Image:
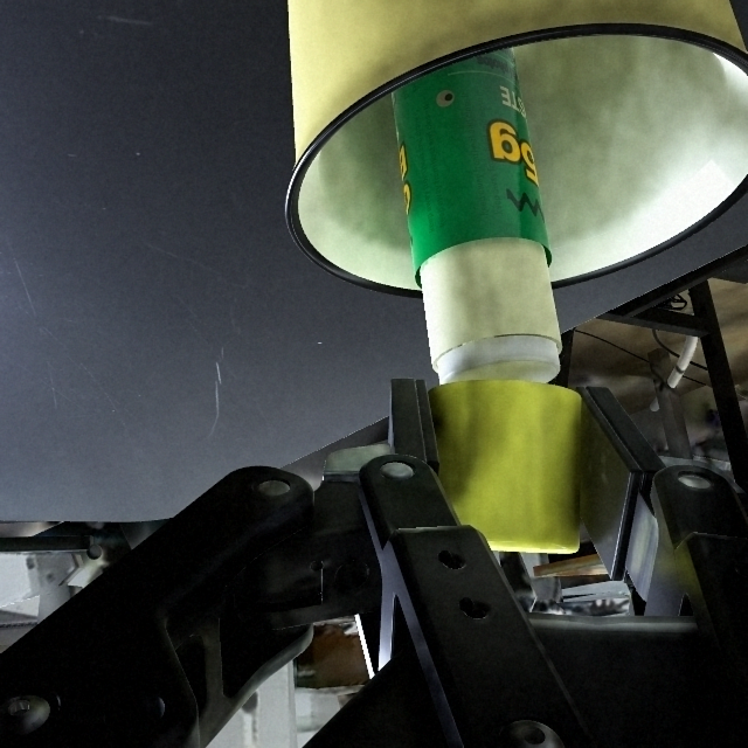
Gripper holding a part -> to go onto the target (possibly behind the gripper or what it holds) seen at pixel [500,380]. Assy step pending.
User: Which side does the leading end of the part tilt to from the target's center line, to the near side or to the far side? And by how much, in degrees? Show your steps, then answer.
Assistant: If it were straight, the part would be seen about 74° from end-on
It's seen about 78° from end-on
Its back end leans 78 - 74 = 4° to the far side, so its leading end points to the near side
=> near side, 4 degrees

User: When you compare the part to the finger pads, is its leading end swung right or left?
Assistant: right

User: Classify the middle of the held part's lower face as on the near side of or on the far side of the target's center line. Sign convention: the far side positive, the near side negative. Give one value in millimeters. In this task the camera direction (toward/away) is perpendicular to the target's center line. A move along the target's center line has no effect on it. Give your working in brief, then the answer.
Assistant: Leading end at [503, 396], target at [500, 380]
Gap along the axis ≈ 4.8 mm
Pushed straight on, it lands at [499, 373]
Its miss has a component of 7.1 px to the near side
Scale that way ≈ 1.47 px/mm
Offset = 7.1 / 1.47 = 4.8 mm
=> -4.8

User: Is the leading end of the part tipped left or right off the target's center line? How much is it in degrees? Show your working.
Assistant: Leading end at [503, 396]
20 mm back along its center line: [500, 497]
If it were straight, that would be at [518, 495]
The difference has a component of 17.9 px left
At about 5.25 px/mm, that's 17.9 / 5.25 = 3.4 mm
Its back end leans asin(3.4 / 20) = 10° that way, so its leading end points right
=> right, 10 degrees
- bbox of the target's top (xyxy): [441, 359, 561, 399]
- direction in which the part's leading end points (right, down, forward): [0.06, -0.97, 0.22]
